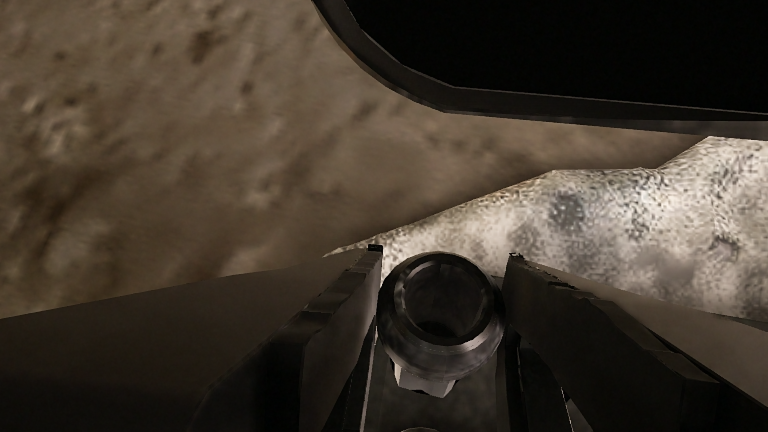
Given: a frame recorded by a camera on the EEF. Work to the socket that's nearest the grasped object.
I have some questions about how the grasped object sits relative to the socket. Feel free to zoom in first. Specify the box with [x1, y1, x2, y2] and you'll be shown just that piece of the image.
[320, 232, 520, 432]
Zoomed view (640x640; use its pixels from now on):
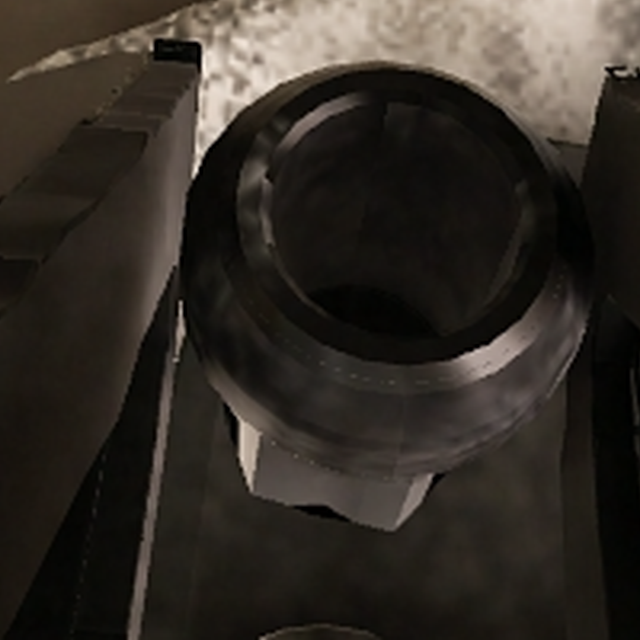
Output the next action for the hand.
Tilt the grasped object's tail end 4° to the left and 13° toward the bottom of the picture, pivoting on its bottom. Shift the grasped object 0.5 mm to the right and 2.6 mm toward the top of the picture. Then guide it straight in.
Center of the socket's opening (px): [347, 390]
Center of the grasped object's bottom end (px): [347, 396]
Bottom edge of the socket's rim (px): [350, 521]
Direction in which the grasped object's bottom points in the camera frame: [-0.02, 0.53, 0.85]
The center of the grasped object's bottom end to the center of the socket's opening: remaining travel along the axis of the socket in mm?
Hard to tell from nearly end-on: probably 15 to 31 mm. A look from the side would settle it.
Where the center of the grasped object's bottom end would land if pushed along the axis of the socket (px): [340, 426]
